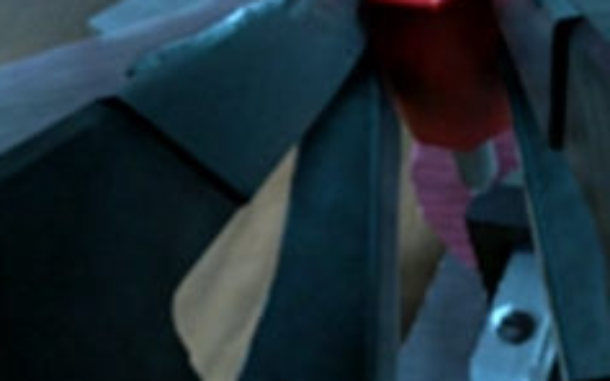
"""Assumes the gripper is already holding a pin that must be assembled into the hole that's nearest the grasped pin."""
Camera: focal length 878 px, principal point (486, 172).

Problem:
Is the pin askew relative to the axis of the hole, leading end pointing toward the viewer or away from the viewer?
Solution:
away
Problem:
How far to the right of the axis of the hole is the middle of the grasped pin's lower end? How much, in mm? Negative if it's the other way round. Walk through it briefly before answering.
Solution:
Leading end at (481, 186), hole at (515, 324)
Gap along the axis ≈ 36.1 mm
Pushed straight in, it lands at (516, 326)
Its miss has a component of 1.0 px to the right
Scale that way ≈ 5.62 px/mm
Offset = 1.0 / 5.62 = 0.2 mm
=> 0.2
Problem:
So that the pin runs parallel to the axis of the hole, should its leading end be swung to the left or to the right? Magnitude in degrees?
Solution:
0°
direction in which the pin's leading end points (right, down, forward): [0.09, 0.41, 0.91]
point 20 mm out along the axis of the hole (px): (497, 252)
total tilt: 21°
